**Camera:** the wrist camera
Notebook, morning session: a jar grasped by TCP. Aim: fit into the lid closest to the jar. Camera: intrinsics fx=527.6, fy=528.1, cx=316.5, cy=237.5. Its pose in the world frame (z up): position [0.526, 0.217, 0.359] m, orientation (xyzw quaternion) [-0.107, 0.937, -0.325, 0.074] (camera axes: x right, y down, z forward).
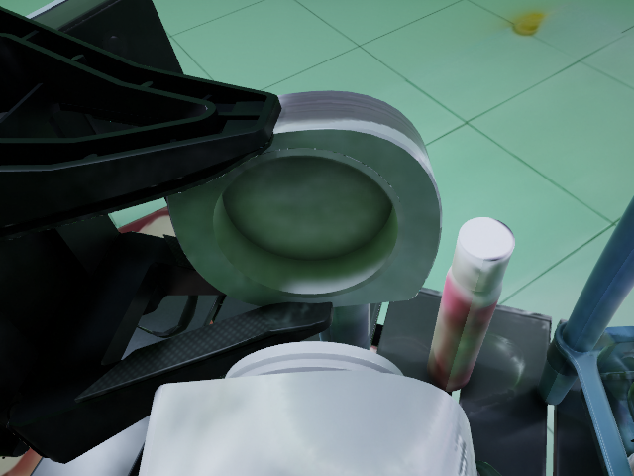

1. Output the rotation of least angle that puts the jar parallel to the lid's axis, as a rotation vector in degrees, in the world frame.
[3, 1, -1]
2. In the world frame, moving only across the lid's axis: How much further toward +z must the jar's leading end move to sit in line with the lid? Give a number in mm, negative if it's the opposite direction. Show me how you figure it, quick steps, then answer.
Move to the right ≈ -3.6 mm, along [-0.97, -0.21, -0.11]
Move further from the camera ≈ -18.9 mm, along [0.07, 0.17, -0.98]
z: -3.6 × -0.11 + -18.9 × -0.98 = 18.9 mm
Final answer: +18.9
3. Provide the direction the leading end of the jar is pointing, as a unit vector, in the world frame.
[0.24, -0.97, -0.09]
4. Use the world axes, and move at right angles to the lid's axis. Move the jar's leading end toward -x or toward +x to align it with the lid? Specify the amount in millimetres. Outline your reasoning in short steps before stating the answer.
Move to the right ≈ -3.6 mm, along [-0.97, -0.21, -0.11]
Move further from the camera ≈ -18.9 mm, along [0.07, 0.17, -0.98]
x: -3.6 × -0.97 + -18.9 × 0.07 = 2.2 mm
Final answer: +x, 2.2 mm
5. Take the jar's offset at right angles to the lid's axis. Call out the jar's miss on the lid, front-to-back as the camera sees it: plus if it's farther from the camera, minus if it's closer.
+18.9 mm
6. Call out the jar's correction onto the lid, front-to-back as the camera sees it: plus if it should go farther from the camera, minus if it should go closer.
-18.9 mm
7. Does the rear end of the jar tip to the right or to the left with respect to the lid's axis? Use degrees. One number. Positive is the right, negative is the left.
+1
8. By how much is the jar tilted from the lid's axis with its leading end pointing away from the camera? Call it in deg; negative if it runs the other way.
-3
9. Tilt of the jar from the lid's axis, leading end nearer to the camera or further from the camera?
nearer
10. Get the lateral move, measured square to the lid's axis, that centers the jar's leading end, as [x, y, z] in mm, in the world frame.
[2.2, -2.5, 19.0]
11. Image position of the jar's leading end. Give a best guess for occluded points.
[315, 392]
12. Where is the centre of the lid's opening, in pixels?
[305, 233]
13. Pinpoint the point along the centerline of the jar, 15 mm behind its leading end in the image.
[314, 470]
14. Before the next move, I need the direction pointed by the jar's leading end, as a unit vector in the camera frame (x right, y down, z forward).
[0.01, -0.72, 0.70]
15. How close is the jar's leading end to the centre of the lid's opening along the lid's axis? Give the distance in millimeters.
25.0 mm
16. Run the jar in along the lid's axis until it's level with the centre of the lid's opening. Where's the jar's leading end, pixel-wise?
[318, 294]
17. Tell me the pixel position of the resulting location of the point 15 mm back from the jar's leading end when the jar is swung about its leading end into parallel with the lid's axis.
[312, 468]
